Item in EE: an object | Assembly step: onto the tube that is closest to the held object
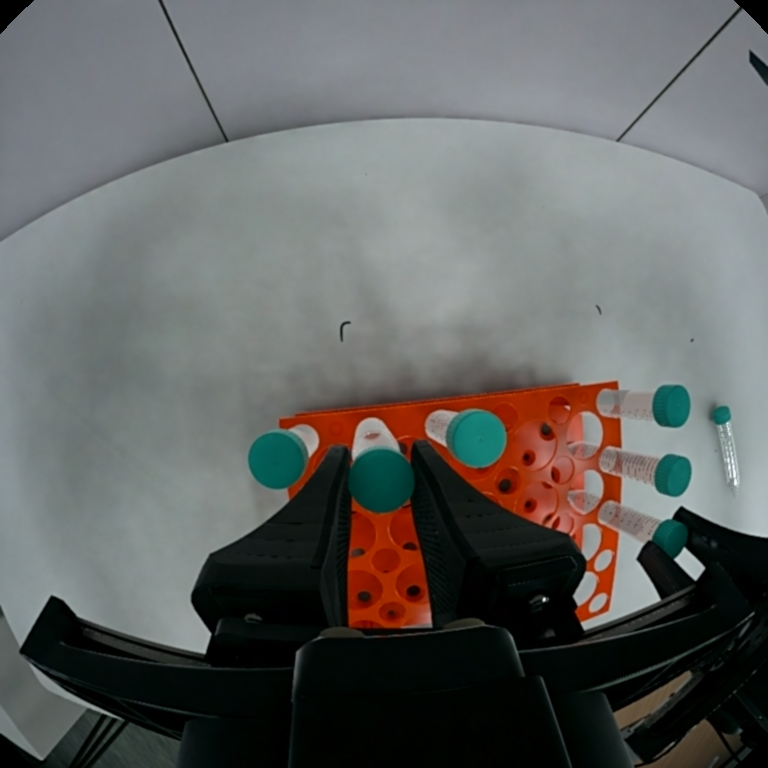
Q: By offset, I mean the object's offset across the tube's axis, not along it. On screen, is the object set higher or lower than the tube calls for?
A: lower

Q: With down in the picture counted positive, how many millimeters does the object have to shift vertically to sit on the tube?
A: -7.4 mm

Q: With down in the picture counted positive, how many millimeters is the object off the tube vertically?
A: 7.4 mm

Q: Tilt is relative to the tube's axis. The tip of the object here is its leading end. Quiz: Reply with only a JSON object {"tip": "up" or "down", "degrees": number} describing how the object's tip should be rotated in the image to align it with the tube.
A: {"tip": "up", "degrees": 4}

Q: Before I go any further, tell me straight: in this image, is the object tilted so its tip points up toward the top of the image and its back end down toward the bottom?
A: No

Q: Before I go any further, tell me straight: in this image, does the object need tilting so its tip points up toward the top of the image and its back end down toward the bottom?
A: Yes

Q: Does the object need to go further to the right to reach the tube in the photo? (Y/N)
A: N

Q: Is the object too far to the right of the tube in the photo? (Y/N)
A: Y
